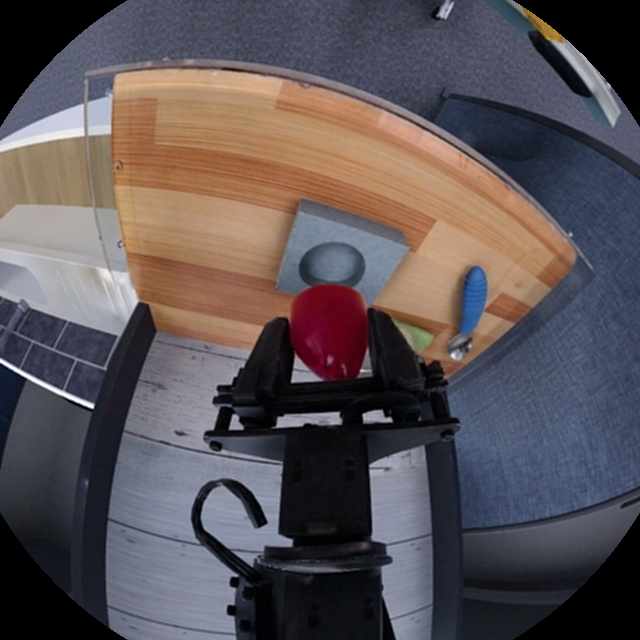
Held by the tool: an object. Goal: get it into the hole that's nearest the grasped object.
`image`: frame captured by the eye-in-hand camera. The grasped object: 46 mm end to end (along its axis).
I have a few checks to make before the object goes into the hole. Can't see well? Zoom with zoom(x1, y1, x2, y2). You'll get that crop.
zoom(180, 190, 430, 440)
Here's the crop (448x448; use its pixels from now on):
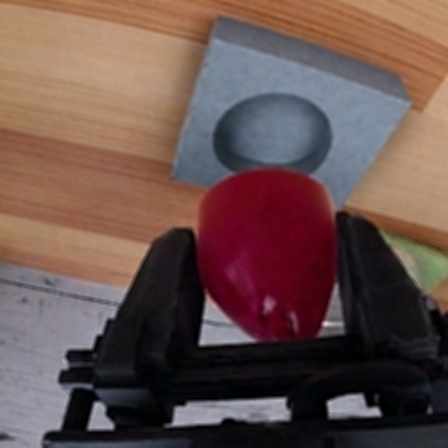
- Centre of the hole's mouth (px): (272, 142)
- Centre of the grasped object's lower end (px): (265, 215)
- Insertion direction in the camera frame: [0.00, -0.77, 0.63]
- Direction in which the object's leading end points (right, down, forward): [-0.02, -0.80, 0.59]
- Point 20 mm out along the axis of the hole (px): (274, 181)
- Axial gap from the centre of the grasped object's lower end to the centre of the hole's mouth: 34.2 mm
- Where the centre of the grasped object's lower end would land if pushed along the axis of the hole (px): (263, 143)

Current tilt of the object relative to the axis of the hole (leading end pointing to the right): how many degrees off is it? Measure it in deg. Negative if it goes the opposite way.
-1

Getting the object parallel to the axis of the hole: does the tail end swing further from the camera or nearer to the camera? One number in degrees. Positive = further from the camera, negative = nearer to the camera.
-3

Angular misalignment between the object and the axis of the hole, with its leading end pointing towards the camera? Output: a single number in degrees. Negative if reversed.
3
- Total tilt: 3°
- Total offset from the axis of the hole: 3.3 mm
